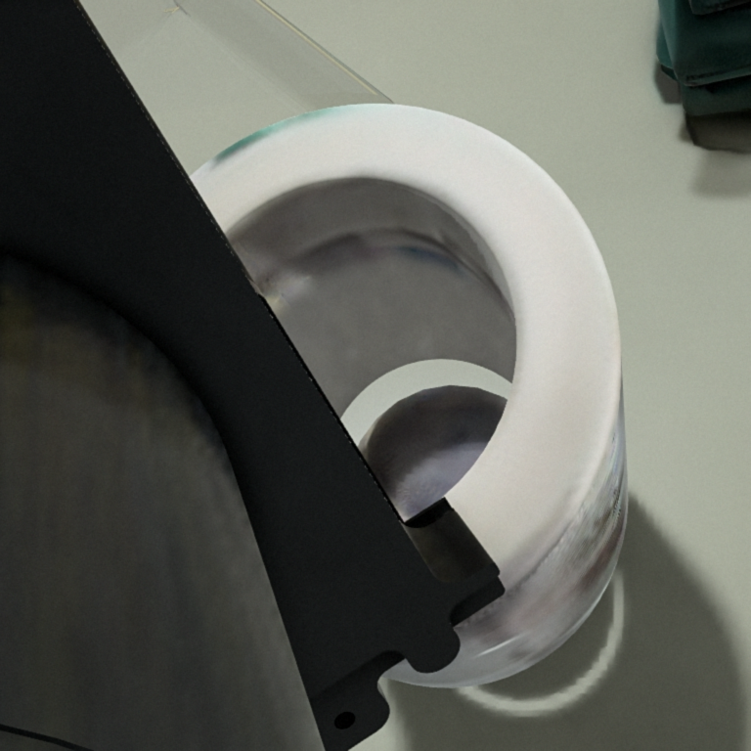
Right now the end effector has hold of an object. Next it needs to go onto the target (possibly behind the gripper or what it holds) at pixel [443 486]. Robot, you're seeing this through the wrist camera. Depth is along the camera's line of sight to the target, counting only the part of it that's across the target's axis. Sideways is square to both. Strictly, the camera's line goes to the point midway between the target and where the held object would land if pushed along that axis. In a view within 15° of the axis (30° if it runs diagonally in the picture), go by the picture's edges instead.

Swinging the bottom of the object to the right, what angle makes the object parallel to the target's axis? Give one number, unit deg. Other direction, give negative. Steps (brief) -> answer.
Bottom at (437, 478)
50 mm back along its center line: (400, 423)
If it were straight, that would be at (402, 420)
The difference has a component of 3.1 px to the left
At about 3.91 px/mm, that's 3.1 / 3.91 = 0.8 mm
Its top leans asin(0.8 / 50) = 1° that way, so its bottom points to the right
Answer: -1

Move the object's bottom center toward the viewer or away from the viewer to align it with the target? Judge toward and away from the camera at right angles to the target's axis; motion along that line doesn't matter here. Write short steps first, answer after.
Bottom at (437, 478), target at (443, 486)
Gap along the axis ≈ 3.4 mm
Pushed straight on, it lands at (439, 481)
Its miss has a component of 6.3 px away from the viewer
Scale that way ≈ 3.06 px/mm
Offset = 6.3 / 3.06 = 2.1 mm
Answer: toward

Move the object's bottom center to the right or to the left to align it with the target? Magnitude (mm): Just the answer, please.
0.3 mm right

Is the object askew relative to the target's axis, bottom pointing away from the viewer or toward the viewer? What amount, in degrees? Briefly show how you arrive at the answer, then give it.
If it were straight, the object would be seen about 20° from end-on
It's seen about 19° from end-on
Its top leans 20 - 19 = 1° toward the viewer, so its bottom points away from the viewer
Answer: 1 degree away
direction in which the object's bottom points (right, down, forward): [0.25, 0.38, 0.89]
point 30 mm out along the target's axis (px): (424, 455)
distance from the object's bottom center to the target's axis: 2.1 mm
